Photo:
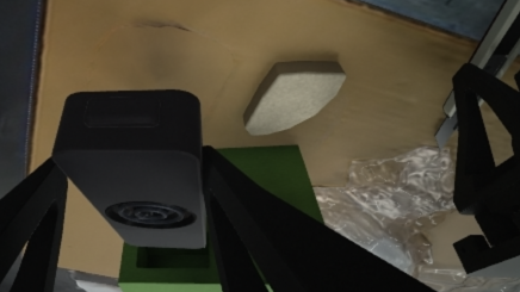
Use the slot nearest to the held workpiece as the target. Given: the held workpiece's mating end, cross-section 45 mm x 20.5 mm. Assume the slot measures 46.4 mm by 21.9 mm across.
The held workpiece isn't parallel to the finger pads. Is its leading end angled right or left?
right
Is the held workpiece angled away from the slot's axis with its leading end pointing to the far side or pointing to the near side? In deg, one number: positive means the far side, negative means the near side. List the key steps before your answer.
If it were straight, the held workpiece would be seen about 27° from end-on
It's seen about 14° from end-on
Its rear end leans 27 - 14 = 13° to the near side, so its leading end points to the far side
Answer: 13
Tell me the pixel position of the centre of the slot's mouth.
(172, 249)
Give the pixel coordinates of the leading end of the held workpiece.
(167, 228)
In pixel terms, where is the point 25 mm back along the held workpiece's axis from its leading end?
(162, 217)
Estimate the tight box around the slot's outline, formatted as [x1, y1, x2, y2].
[135, 232, 210, 268]
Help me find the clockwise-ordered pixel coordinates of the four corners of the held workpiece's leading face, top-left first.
(137, 210), (199, 211), (200, 249), (134, 246)
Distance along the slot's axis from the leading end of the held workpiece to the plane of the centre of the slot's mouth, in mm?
30.0 mm
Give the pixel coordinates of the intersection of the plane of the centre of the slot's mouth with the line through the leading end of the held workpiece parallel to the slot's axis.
(173, 252)
